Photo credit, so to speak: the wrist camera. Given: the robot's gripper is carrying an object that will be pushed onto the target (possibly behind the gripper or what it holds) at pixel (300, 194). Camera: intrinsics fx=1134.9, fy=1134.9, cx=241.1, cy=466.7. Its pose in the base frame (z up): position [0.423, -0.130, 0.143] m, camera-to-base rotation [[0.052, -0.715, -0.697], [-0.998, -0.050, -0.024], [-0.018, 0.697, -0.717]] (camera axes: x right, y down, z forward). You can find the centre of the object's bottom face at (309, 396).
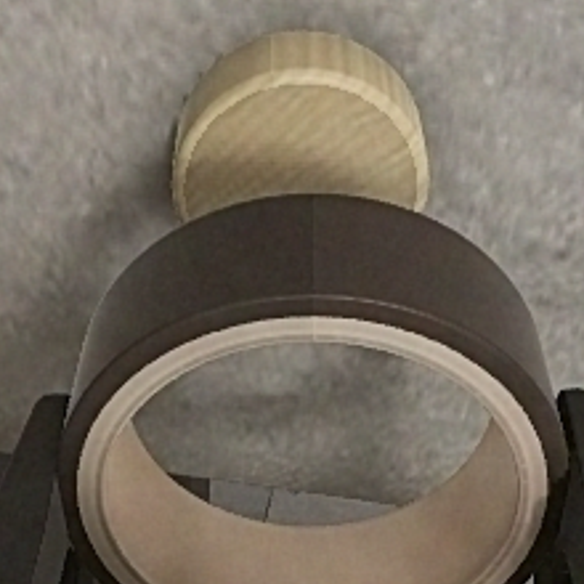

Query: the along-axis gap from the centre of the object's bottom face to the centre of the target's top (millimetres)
34 mm
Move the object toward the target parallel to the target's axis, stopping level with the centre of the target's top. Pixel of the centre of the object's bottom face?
(302, 225)
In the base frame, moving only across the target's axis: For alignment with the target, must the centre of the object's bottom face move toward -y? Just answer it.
no
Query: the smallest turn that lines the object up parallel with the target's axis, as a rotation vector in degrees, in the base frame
[1, -1, 0]
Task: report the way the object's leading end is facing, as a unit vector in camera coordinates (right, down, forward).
[0.04, -0.68, 0.73]
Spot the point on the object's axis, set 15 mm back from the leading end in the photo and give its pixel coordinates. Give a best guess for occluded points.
(309, 494)
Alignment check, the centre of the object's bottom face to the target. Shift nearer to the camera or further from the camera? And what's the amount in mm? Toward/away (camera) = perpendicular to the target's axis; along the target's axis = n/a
nearer, 4 mm
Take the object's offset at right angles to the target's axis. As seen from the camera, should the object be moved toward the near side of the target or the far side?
near
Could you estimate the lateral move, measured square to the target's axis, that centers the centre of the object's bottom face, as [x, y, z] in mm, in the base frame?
[4.4, 0.7, 0.0]
